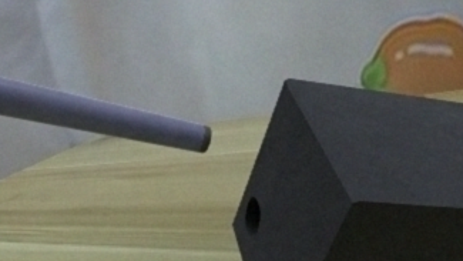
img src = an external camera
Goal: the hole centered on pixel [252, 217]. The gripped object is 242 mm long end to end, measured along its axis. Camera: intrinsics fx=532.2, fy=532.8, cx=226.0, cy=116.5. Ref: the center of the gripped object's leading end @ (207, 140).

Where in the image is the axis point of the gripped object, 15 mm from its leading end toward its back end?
(102, 117)
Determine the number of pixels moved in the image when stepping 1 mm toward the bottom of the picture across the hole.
6.7
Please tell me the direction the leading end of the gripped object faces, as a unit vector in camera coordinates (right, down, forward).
[0.92, 0.21, 0.33]
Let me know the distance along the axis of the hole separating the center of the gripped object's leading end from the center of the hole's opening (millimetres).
8.8
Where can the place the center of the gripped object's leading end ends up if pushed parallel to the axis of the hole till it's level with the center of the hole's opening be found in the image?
(264, 145)
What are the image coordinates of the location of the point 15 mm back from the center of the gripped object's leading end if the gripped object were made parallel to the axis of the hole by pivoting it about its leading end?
(100, 129)
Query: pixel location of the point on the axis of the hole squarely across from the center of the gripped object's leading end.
(196, 214)
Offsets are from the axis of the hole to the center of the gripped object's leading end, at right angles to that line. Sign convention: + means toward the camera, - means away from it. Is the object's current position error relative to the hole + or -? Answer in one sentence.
The error is +.
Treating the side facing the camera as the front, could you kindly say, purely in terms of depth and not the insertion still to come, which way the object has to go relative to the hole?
Toward the back
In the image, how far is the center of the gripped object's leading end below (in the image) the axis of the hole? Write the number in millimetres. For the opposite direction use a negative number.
-10.8
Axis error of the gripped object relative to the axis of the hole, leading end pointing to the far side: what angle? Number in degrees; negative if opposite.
2
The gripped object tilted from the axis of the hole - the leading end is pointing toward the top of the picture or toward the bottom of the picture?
Down
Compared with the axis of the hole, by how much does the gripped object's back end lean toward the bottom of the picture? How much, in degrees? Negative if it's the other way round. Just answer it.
-6
